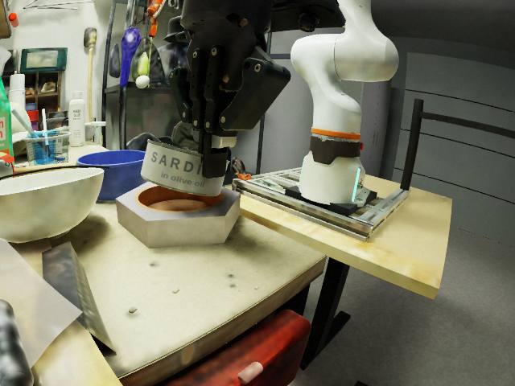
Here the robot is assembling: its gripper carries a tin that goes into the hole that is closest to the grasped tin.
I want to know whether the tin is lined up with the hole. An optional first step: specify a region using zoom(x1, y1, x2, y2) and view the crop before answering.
zoom(90, 100, 240, 250)
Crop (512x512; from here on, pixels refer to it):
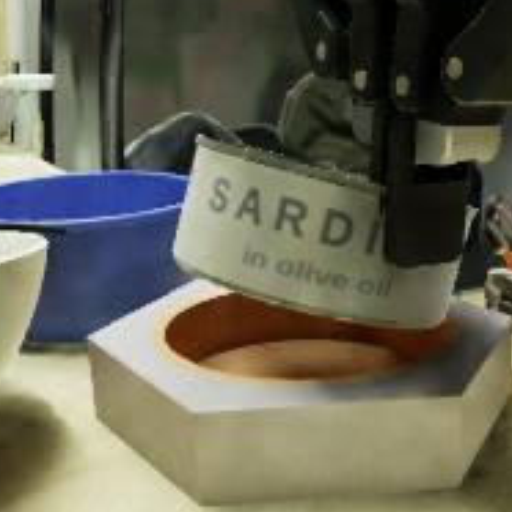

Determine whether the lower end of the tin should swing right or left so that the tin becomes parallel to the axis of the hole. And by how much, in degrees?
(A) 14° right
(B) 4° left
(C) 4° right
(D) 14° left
A

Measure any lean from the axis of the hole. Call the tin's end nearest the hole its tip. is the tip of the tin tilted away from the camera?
no

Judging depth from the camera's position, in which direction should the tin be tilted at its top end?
Toward the camera's position

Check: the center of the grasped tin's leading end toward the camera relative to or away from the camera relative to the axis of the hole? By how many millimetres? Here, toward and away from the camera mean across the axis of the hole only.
Hard to tell from this view: somewhere between 7 mm toward and 4 mm away. I'd look again from closer, or from another side.
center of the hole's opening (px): (305, 325)
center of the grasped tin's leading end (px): (308, 288)
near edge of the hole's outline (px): (306, 379)
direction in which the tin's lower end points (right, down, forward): [-0.28, 0.96, 0.10]
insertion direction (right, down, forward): [-0.08, 0.95, 0.31]
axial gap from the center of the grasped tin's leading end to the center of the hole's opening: 11 mm
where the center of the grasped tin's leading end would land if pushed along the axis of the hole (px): (308, 324)
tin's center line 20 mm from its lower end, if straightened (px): (308, 221)
